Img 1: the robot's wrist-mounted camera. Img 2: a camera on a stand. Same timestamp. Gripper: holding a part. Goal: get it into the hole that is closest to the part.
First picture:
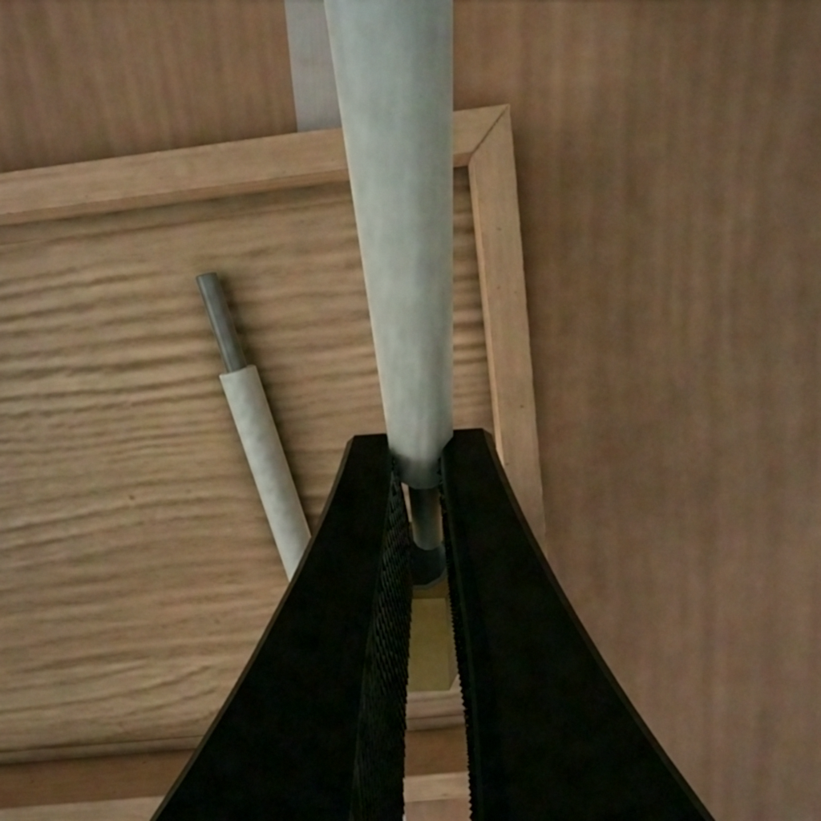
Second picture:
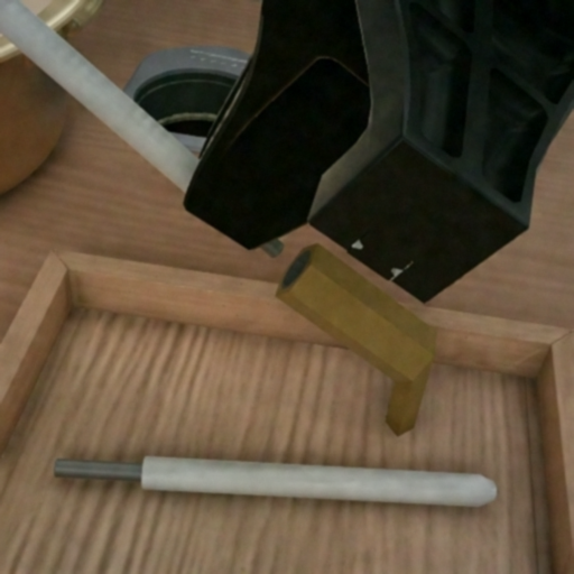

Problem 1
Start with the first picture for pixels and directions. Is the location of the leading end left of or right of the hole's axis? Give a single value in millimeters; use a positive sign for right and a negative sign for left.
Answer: 2.0
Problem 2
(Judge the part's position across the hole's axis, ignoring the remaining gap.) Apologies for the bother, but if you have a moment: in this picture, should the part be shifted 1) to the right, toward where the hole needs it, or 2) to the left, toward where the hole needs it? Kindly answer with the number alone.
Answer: 2
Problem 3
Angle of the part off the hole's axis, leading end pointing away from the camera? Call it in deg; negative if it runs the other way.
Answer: 6
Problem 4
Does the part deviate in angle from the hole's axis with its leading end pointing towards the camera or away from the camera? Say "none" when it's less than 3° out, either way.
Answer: away
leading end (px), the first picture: (428, 537)
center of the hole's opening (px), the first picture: (417, 558)
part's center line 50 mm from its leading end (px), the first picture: (411, 308)
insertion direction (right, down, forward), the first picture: [0.06, 0.69, 0.72]
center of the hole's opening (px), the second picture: (295, 269)
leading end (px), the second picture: (278, 251)
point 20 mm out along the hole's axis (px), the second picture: (232, 223)
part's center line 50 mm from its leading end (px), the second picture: (123, 116)
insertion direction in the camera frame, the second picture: [0.78, 0.56, 0.28]
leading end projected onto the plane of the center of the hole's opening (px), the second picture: (296, 264)
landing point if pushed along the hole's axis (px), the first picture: (429, 556)
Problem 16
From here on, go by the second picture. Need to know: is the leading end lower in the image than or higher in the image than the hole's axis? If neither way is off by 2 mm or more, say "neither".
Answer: neither
